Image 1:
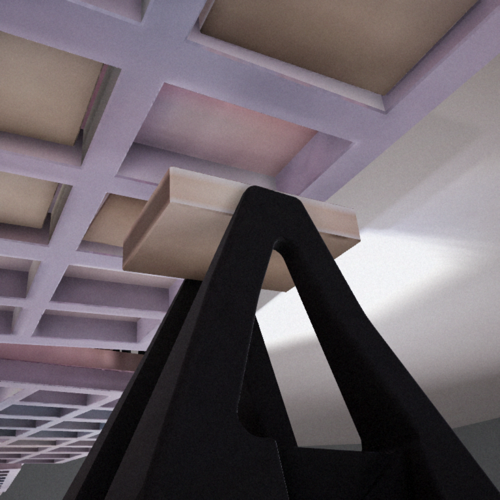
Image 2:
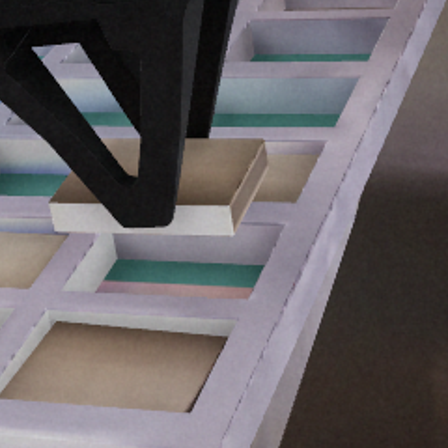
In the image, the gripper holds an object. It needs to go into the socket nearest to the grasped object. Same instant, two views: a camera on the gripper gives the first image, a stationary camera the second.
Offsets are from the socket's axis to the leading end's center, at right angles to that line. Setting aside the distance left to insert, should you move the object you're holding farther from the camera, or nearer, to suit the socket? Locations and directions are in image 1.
Nearer

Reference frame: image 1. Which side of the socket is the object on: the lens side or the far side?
the far side
